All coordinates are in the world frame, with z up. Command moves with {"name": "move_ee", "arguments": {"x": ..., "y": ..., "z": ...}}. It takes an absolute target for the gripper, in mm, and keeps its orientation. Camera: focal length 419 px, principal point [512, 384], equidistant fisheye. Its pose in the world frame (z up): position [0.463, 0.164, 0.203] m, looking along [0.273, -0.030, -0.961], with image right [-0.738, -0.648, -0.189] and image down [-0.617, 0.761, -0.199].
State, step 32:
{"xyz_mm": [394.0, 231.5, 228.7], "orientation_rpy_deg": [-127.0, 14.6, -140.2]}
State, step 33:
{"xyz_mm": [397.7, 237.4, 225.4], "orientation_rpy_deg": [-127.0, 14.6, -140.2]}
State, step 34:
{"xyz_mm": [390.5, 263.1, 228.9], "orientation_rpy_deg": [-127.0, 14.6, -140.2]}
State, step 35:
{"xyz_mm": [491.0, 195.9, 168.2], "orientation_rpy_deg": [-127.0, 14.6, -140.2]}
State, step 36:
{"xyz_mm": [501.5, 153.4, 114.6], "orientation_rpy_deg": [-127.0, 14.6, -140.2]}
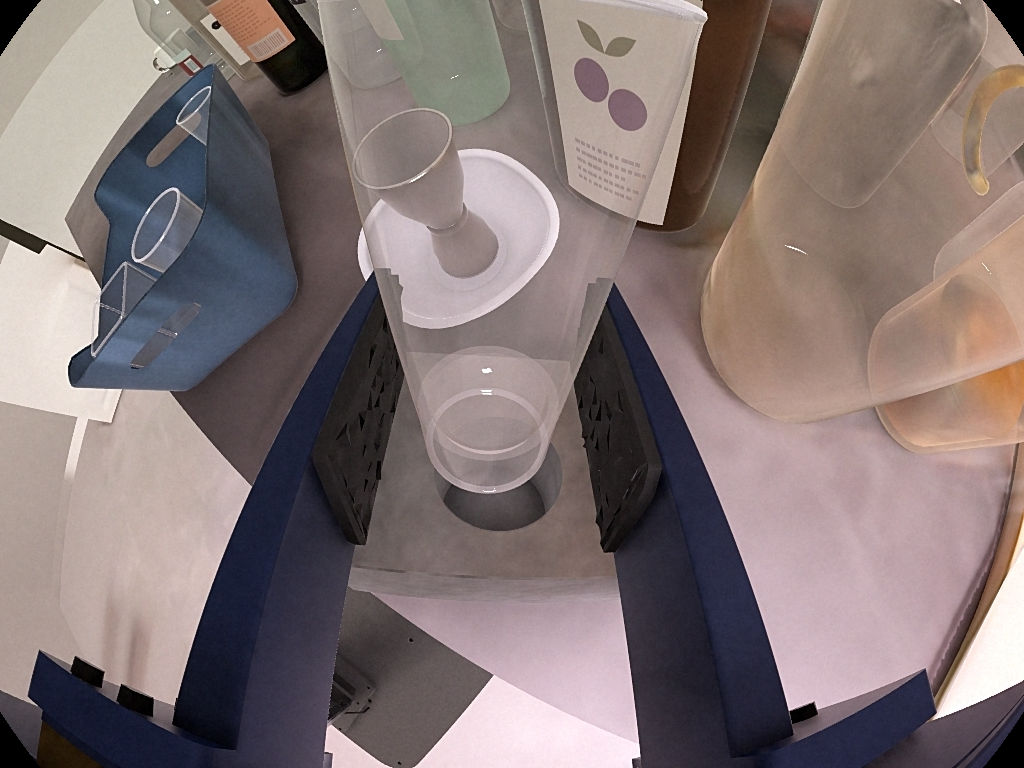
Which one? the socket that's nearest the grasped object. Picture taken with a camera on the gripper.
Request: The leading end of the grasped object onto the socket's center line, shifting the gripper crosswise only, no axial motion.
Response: {"name": "move_ee", "arguments": {"x": 496.6, "y": 152.7, "z": 114.8}}
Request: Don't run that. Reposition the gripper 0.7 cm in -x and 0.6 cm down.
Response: {"name": "move_ee", "arguments": {"x": 494.5, "y": 153.4, "z": 108.6}}
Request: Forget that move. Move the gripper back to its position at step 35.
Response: {"name": "move_ee", "arguments": {"x": 491.0, "y": 195.9, "z": 168.2}}
